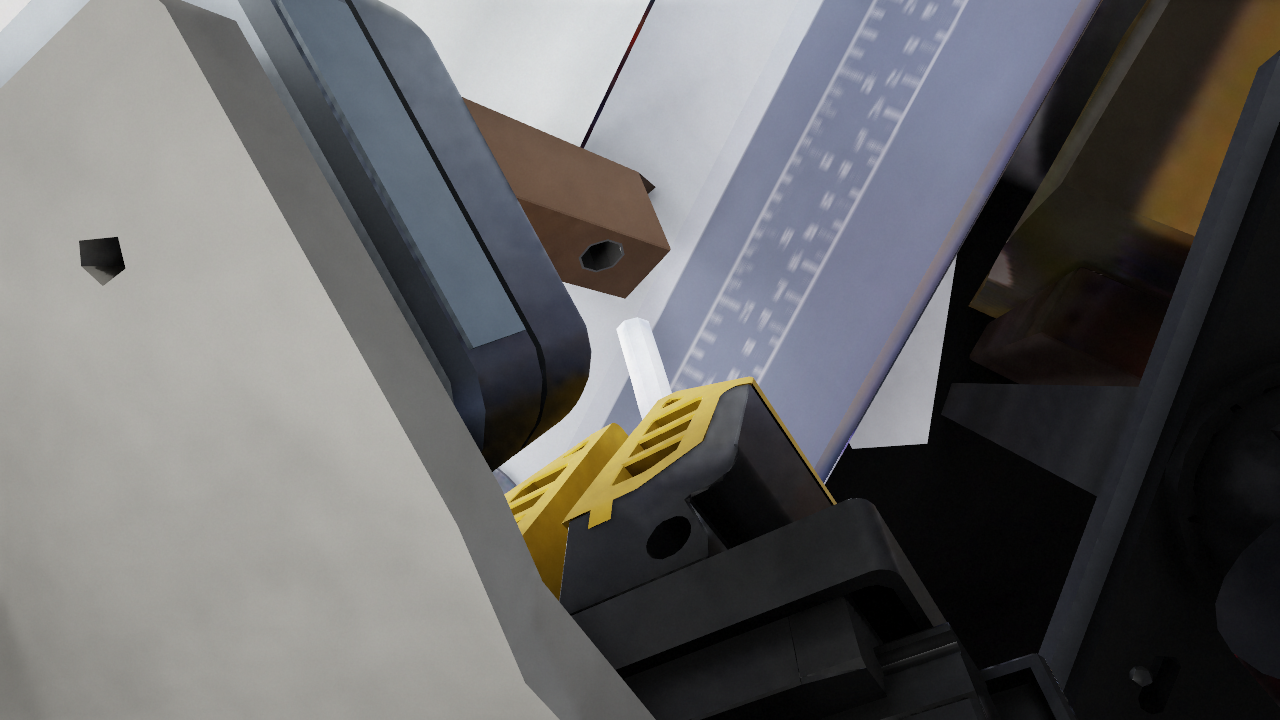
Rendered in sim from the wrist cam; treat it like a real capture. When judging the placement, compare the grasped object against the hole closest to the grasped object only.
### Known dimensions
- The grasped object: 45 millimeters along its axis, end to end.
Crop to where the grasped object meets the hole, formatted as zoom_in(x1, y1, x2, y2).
zoom_in(510, 120, 790, 400)
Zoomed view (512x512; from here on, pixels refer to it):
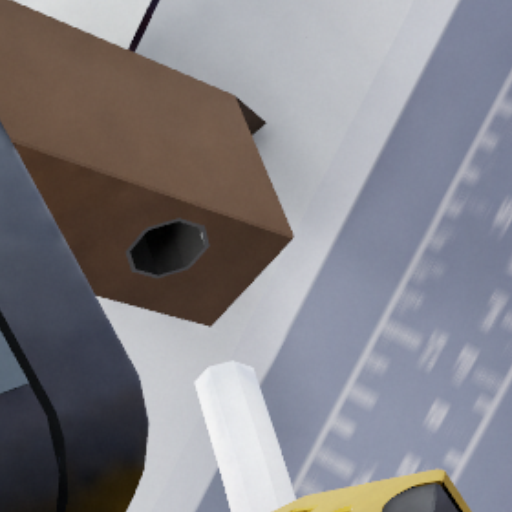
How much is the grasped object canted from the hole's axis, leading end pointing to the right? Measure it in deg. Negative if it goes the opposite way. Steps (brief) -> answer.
Leading end at (225, 382)
20 mm back along its center line: (257, 504)
If it were straight, that would be at (270, 508)
The difference has a component of 10.9 px to the left
At about 8.11 px/mm, that's 10.9 / 8.11 = 1.3 mm
Its rear end leans asin(1.3 / 20) = 4° that way, so its leading end points to the right
Final answer: 4
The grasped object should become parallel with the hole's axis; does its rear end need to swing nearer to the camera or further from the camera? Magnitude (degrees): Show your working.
If it were straight, the grasped object would be seen about 56° from end-on
It's seen about 51° from end-on
Its rear end leans 56 - 51 = 5° nearer to the camera, so its leading end points further from the camera
Final answer: Further, 5 degrees
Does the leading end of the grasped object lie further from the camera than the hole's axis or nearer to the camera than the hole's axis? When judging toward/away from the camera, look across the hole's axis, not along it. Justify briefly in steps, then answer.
Leading end at (225, 382), hole at (167, 249)
Gap along the axis ≈ 29.1 mm
Pushed straight in, it lands at (169, 223)
Its miss has a component of 23.3 px nearer to the camera
Scale that way ≈ 4.56 px/mm
Offset = 23.3 / 4.56 = 5.1 mm
Final answer: Nearer
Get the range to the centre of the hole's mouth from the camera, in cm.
19.1 cm
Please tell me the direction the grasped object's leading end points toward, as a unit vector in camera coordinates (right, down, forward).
[-0.20, -0.78, 0.60]
